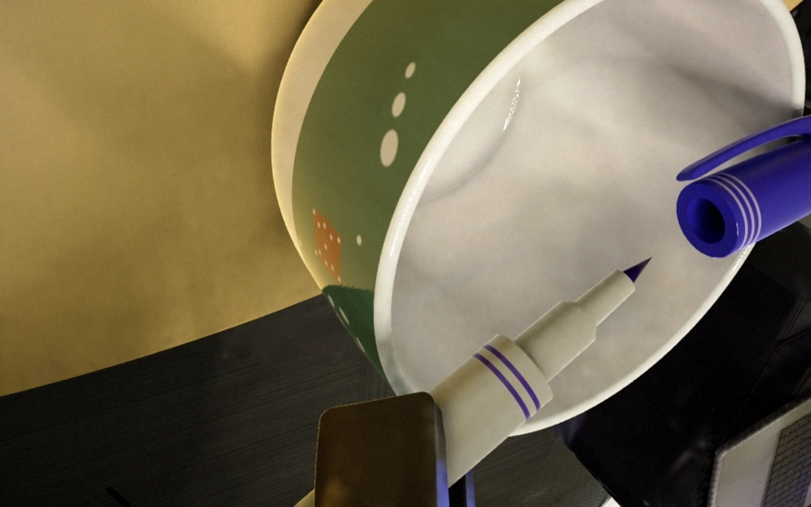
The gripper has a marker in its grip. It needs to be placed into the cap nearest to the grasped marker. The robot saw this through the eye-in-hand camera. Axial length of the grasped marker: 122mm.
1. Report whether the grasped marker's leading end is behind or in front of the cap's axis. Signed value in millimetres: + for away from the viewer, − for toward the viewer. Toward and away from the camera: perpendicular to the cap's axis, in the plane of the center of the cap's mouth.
-8.8
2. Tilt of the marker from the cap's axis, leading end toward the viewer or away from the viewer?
Toward
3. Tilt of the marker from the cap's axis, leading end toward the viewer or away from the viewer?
Toward
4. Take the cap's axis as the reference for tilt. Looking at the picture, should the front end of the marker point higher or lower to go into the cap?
lower
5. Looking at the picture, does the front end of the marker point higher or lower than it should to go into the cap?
higher
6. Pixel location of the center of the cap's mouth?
[705, 220]
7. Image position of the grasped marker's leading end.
[652, 256]
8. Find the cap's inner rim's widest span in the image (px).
50
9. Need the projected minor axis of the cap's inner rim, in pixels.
33
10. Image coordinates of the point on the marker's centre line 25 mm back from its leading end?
[562, 333]
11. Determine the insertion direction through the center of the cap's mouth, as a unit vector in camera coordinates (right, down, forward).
[0.88, -0.36, 0.32]
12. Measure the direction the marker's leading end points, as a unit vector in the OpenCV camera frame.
[0.77, -0.60, 0.19]
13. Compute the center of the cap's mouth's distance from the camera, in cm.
17.9 cm
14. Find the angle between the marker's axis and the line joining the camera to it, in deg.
65
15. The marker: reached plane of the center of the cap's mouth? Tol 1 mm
No
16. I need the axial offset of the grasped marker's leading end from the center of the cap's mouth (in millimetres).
22.7
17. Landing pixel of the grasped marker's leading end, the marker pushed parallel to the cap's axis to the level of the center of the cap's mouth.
[735, 217]
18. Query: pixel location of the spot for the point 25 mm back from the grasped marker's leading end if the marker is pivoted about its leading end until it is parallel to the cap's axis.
[551, 303]
